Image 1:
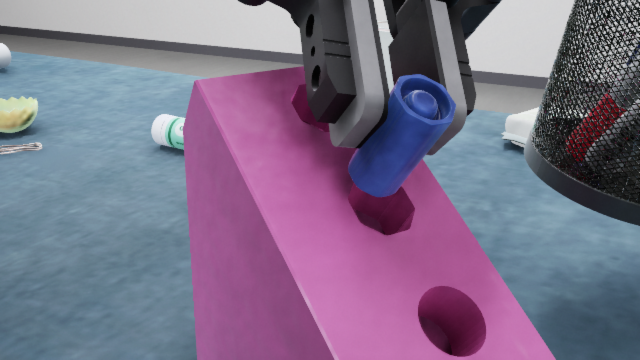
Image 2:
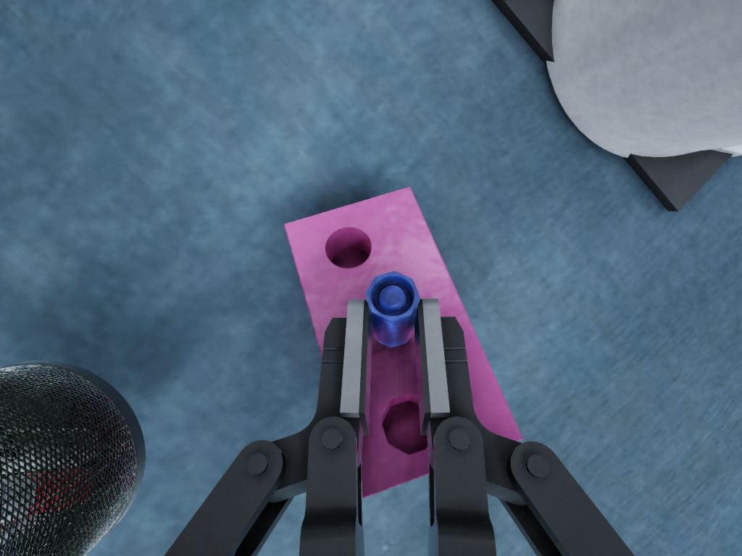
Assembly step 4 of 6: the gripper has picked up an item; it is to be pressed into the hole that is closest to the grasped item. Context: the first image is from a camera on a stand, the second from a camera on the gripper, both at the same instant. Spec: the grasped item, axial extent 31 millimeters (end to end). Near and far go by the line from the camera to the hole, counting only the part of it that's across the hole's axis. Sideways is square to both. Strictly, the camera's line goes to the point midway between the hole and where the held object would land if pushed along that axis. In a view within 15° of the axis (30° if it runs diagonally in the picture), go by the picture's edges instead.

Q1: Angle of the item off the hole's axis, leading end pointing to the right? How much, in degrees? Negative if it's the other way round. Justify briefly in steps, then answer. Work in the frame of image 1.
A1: Leading end at (373, 174)
30 mm back along its center line: (423, 101)
If it were straight, that would be at (422, 100)
The difference has a component of 1.9 px to the right
At about 4.22 px/mm, that's 1.9 / 4.22 = 0.5 mm
Its rear end leans asin(0.5 / 30) = 1° that way, so its leading end points to the left
So: -1
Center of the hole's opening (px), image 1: (382, 204)
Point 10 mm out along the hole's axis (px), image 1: (396, 183)
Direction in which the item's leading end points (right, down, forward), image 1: [-0.33, 0.57, 0.75]
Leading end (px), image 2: (392, 326)
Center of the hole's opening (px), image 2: (376, 327)
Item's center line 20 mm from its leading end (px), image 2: (392, 307)
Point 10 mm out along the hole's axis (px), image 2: (376, 319)
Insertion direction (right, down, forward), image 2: [0.03, 0.40, 0.91]
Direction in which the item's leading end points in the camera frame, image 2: [0.05, 0.41, 0.91]
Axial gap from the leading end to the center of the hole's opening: 9.8 mm
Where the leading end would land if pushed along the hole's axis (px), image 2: (392, 334)
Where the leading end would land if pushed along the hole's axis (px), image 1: (360, 194)
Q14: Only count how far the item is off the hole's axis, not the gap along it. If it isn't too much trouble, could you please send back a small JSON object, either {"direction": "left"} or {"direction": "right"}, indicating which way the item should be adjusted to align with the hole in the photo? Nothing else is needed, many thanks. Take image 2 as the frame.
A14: {"direction": "left"}
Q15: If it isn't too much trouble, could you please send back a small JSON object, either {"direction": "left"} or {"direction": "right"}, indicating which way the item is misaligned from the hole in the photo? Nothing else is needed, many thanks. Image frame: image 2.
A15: {"direction": "right"}
